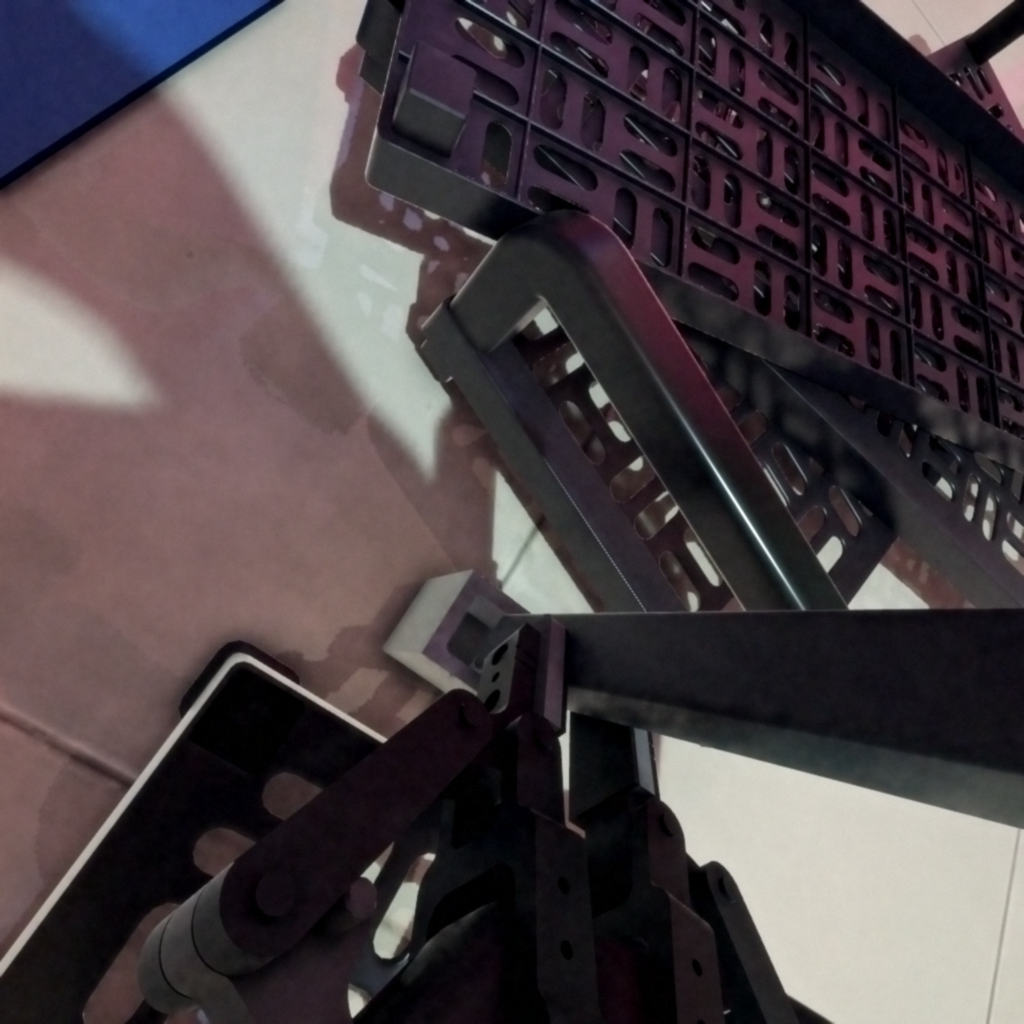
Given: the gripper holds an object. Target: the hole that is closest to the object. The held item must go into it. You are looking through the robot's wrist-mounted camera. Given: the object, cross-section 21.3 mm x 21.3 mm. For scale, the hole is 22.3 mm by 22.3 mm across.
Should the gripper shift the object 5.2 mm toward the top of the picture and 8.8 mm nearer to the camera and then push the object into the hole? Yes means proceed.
Yes. It's already straight, so go ahead.
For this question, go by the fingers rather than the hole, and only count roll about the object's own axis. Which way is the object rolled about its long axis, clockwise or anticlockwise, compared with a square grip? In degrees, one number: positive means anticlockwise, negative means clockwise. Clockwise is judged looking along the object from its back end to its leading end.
0
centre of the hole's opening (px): (486, 638)
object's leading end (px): (512, 655)
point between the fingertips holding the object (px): (569, 684)
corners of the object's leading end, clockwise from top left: (504, 611), (550, 645), (520, 699), (472, 665)
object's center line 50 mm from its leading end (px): (592, 665)
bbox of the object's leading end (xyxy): [472, 611, 550, 699]
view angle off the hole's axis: 24°
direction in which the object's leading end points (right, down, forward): [-0.43, 0.15, 0.89]
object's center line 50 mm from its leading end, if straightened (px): (594, 662)
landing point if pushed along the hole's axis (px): (509, 655)
